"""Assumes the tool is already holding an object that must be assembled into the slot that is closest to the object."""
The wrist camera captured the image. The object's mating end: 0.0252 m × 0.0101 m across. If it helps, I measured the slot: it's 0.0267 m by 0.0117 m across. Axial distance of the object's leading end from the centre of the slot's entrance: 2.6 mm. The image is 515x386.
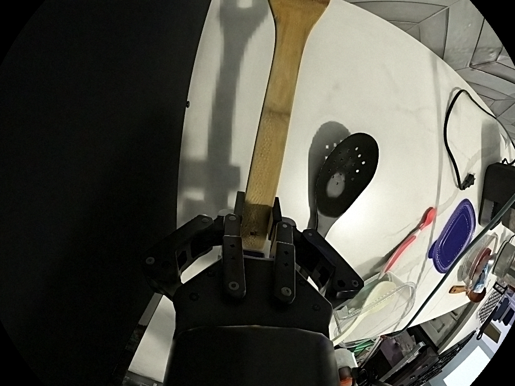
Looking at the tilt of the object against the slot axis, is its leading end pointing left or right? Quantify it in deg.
0°

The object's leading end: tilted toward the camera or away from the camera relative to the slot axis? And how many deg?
away, 4°

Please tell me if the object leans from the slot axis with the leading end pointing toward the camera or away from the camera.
away

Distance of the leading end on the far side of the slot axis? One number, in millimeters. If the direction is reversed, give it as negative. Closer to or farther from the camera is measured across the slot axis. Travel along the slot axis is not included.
9

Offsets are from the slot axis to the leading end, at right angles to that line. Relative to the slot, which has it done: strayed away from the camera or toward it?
away
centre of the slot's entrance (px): (248, 254)
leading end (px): (249, 247)
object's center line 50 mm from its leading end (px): (259, 197)
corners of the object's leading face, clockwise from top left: (237, 242), (262, 246), (263, 251), (236, 248)
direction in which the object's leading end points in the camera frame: [-0.18, 0.93, 0.31]
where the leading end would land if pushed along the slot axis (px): (249, 249)
